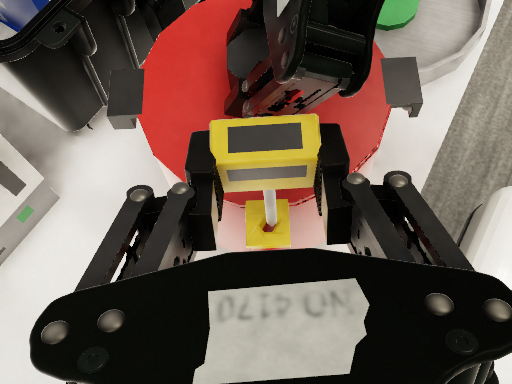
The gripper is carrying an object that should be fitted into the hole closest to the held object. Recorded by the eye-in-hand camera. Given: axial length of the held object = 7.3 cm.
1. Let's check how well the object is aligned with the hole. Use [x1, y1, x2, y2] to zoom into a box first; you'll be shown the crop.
[210, 170, 310, 270]
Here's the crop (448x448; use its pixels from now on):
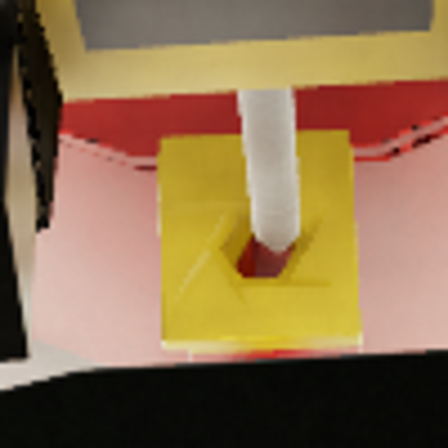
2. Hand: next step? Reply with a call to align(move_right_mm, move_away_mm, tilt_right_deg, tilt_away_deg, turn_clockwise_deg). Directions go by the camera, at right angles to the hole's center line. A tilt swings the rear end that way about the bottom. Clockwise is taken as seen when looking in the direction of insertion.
align(-1.8, 3.2, 0, 0, 0)
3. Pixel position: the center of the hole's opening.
(257, 243)
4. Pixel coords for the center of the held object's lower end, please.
(278, 244)
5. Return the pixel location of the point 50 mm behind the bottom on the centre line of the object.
(258, 11)
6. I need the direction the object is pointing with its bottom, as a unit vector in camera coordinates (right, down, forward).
[0.05, 0.37, 0.93]
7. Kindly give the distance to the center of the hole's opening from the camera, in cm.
22.6 cm
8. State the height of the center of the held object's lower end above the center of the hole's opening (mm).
8.5 mm
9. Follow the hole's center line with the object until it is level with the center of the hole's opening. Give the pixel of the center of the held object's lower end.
(280, 275)
